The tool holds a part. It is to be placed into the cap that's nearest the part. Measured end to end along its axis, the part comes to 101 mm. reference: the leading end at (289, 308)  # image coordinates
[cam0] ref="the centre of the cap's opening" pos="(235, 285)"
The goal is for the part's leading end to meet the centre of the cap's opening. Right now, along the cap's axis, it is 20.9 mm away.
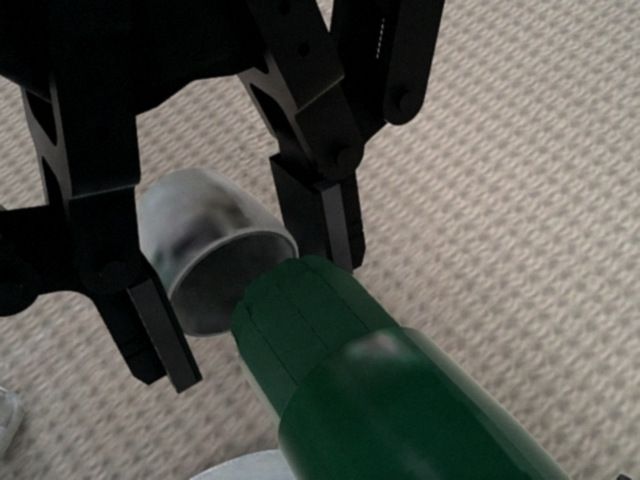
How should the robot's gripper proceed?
Tilt the part's tail end 11° further from the camera, pivoting on its leading end. Move the part 7.3 mm to the left and 9.6 mm further from the camera. Then push it straight in.
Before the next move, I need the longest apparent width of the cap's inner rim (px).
134
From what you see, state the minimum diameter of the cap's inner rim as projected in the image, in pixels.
77
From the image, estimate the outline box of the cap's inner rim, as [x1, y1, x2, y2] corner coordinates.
[173, 234, 292, 334]
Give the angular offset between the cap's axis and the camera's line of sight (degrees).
55
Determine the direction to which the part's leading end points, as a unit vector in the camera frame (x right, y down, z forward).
[-0.48, -0.51, 0.71]
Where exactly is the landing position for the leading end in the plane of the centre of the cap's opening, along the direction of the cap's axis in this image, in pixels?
(245, 250)
